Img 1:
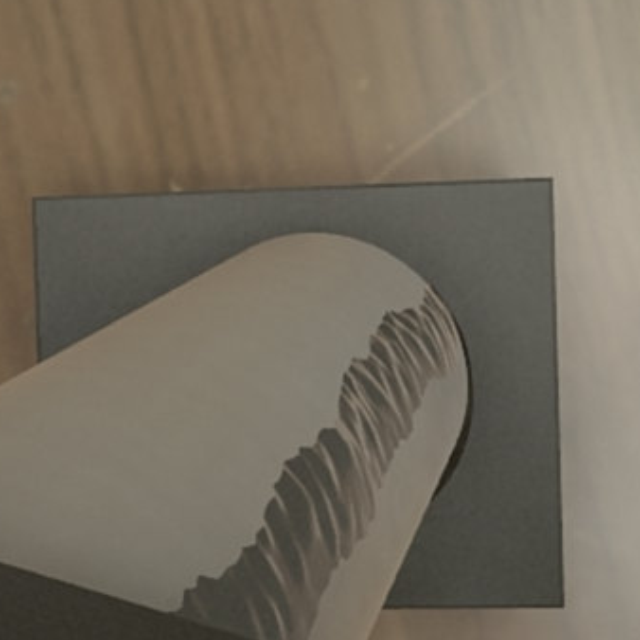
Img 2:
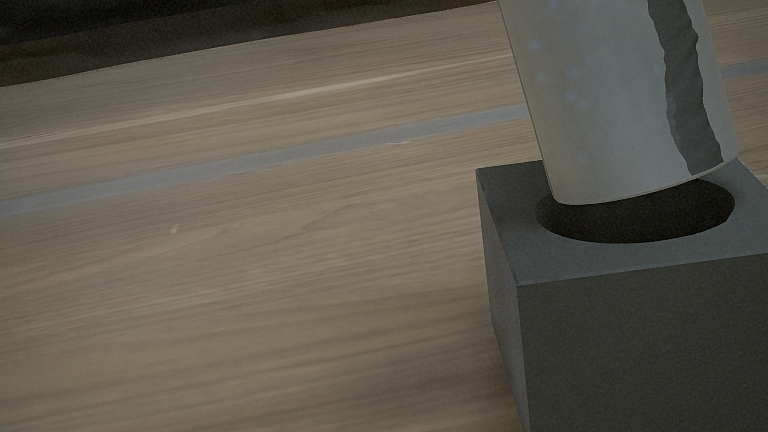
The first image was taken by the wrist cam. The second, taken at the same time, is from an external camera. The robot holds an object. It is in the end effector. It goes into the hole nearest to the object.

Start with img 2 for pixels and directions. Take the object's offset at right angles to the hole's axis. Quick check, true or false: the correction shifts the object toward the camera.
True

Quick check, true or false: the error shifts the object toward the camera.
False

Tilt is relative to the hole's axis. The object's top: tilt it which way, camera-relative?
Toward the camera.

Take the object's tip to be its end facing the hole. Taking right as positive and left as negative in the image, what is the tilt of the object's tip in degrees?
11°

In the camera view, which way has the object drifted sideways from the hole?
To the right

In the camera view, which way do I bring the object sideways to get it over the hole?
To the left
